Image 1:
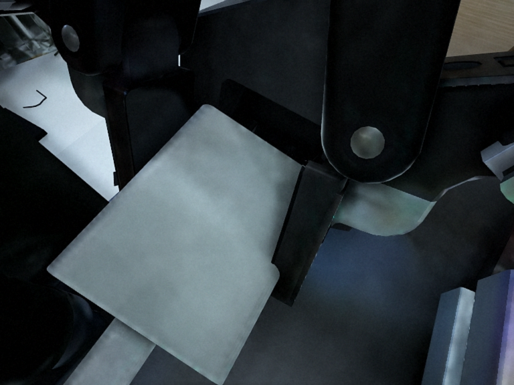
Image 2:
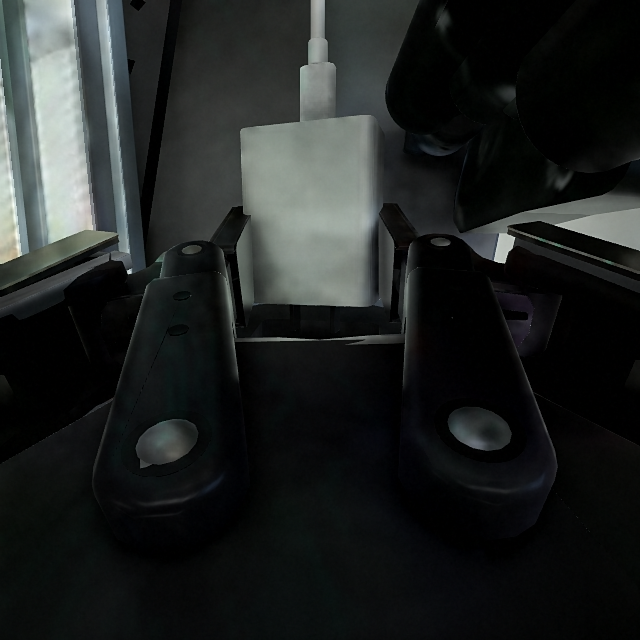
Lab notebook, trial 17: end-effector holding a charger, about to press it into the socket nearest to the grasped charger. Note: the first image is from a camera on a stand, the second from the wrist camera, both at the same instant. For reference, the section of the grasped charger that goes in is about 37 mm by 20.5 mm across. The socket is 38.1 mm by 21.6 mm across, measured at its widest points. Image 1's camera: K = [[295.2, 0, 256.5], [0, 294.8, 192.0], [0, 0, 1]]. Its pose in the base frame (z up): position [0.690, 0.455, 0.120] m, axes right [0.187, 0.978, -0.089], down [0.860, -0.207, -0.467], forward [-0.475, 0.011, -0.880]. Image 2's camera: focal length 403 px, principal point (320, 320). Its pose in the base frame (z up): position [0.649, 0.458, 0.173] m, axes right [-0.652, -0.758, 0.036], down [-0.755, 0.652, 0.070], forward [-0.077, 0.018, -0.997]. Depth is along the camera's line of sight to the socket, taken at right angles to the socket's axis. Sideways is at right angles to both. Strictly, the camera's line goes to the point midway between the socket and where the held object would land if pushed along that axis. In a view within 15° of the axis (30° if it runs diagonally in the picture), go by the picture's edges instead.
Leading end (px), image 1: (272, 139)
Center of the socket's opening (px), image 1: (273, 137)
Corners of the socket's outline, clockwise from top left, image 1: (222, 74), (349, 141), (317, 193), (214, 134)
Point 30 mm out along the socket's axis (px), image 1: (212, 205)
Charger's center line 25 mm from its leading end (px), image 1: (224, 206)
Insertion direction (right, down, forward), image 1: [0.49, -0.62, 0.62]
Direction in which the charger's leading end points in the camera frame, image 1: [0.49, -0.74, 0.45]
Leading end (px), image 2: (315, 330)
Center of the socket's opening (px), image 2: (316, 333)
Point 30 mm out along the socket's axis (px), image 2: (314, 233)
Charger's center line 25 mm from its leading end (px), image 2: (314, 246)
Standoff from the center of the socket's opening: 0.10 cm
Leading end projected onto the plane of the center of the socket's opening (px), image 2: (315, 333)
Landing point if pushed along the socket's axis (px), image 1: (273, 137)
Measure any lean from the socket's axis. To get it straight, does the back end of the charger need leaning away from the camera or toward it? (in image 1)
Toward the camera
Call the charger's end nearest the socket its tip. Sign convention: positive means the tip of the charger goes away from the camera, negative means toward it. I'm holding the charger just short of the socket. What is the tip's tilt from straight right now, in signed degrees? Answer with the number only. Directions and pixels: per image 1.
-11
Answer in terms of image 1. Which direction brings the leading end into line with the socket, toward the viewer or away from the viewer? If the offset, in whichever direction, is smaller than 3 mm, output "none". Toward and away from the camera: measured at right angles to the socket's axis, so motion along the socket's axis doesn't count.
none
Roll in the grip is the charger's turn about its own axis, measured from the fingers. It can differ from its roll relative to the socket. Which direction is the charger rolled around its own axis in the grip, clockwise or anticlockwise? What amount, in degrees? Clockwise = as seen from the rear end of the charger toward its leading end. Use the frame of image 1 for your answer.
18° clockwise
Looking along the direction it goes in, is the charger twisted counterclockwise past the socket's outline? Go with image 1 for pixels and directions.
No.
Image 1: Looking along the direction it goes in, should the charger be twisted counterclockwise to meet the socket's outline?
Yes.
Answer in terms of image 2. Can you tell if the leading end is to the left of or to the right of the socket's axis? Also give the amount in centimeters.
0.03 cm left
